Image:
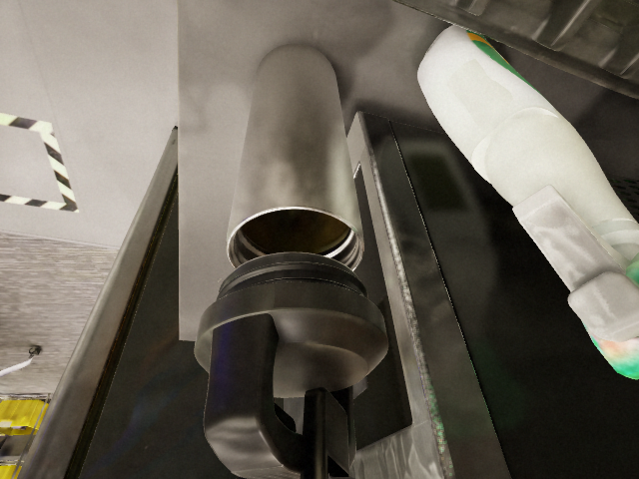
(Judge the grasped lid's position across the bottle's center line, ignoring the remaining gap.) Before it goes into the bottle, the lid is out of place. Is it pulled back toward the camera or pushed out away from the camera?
Pulled back

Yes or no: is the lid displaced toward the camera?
Yes

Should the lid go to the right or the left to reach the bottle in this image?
The right

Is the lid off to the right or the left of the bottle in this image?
The left

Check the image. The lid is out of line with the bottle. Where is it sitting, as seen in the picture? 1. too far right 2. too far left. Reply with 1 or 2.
2
